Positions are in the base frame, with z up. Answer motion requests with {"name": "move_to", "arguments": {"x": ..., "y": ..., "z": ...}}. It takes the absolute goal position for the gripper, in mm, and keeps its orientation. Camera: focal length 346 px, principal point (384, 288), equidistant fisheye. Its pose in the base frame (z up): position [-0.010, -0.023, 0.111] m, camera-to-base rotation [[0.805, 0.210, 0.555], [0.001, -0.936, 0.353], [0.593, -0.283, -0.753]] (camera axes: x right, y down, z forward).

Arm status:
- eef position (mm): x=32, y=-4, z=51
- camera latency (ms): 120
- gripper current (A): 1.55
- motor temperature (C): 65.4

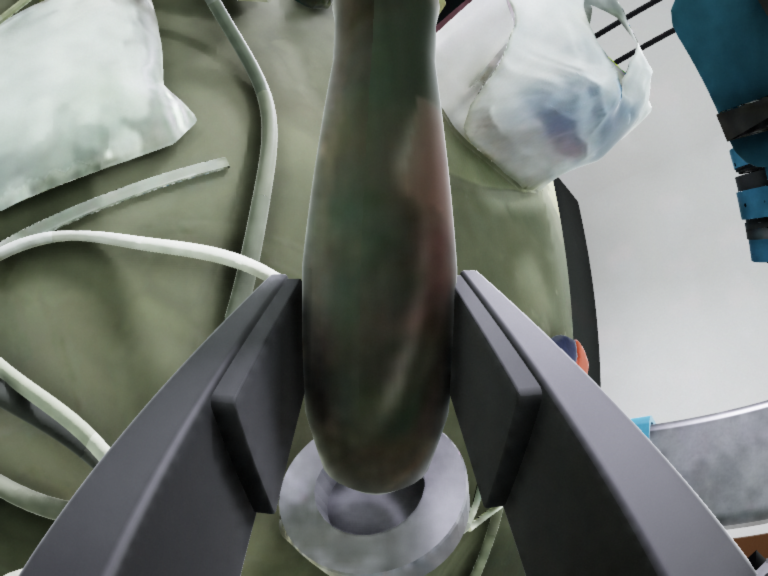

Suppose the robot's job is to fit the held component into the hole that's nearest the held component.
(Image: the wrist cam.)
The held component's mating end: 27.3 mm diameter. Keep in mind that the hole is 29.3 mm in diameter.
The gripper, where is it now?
x=32, y=-4, z=51
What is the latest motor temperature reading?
65.4 C
